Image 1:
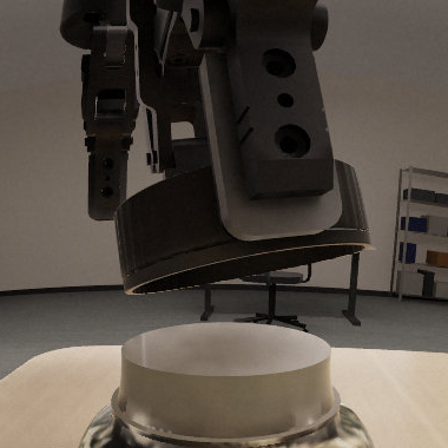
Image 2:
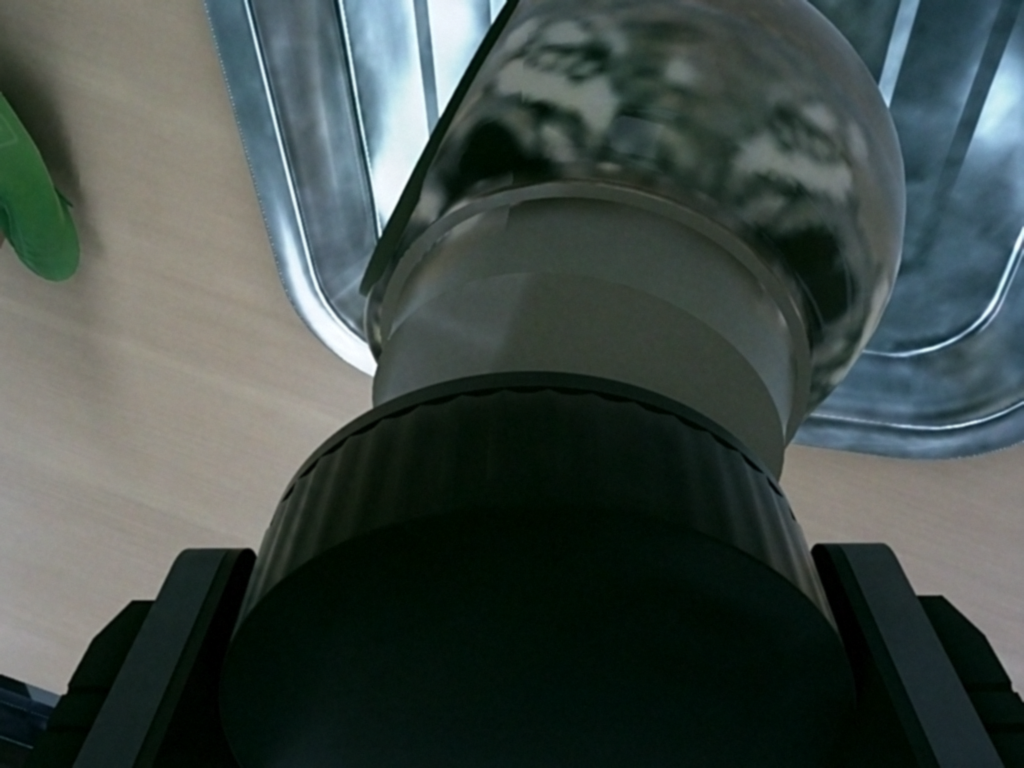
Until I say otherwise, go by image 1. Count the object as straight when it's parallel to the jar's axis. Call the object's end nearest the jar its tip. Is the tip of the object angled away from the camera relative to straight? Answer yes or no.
no

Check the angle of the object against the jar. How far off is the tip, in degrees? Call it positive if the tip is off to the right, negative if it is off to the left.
+12.1°

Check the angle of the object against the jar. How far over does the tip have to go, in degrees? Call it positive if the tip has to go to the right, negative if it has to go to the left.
-12.1°

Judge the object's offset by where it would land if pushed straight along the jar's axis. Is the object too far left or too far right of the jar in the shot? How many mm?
Right, 5.3 mm

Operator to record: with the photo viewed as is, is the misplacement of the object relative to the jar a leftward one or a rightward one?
Rightward

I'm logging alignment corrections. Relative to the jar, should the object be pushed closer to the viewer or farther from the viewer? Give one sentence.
It should be pushed closer to the viewer.

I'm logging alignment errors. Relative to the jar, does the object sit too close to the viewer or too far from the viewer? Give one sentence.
It sits too far from the viewer.

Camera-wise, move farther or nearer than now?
Nearer
